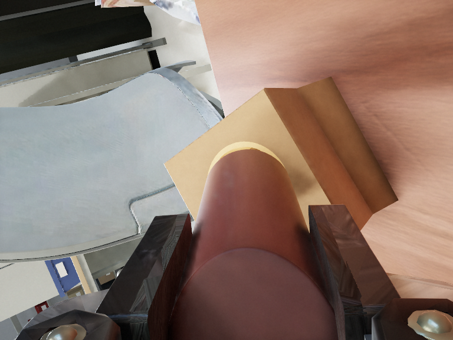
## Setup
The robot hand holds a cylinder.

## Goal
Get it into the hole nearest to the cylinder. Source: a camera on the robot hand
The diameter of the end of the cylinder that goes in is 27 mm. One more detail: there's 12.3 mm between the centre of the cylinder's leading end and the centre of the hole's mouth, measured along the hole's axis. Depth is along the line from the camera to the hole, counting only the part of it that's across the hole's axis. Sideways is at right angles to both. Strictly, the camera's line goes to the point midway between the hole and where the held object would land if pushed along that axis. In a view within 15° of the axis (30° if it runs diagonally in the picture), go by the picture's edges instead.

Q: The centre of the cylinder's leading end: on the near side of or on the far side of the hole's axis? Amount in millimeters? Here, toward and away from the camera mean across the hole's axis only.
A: 7.1 mm to the near side

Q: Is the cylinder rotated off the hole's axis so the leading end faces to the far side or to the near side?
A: far side

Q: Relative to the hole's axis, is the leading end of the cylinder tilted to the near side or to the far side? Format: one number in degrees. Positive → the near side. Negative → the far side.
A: -22.3

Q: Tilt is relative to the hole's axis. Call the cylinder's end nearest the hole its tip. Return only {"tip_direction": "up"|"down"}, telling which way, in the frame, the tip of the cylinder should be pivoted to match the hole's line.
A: {"tip_direction": "down"}

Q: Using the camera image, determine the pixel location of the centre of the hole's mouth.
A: (246, 188)

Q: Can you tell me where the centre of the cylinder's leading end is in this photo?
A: (248, 191)

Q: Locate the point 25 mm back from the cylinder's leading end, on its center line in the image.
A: (249, 224)

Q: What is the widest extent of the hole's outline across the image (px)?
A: 84

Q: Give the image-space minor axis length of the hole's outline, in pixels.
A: 72

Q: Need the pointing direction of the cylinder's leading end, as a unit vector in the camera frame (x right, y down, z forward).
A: [0.03, -0.29, 0.96]

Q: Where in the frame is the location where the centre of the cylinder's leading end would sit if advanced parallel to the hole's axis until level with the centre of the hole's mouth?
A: (264, 183)
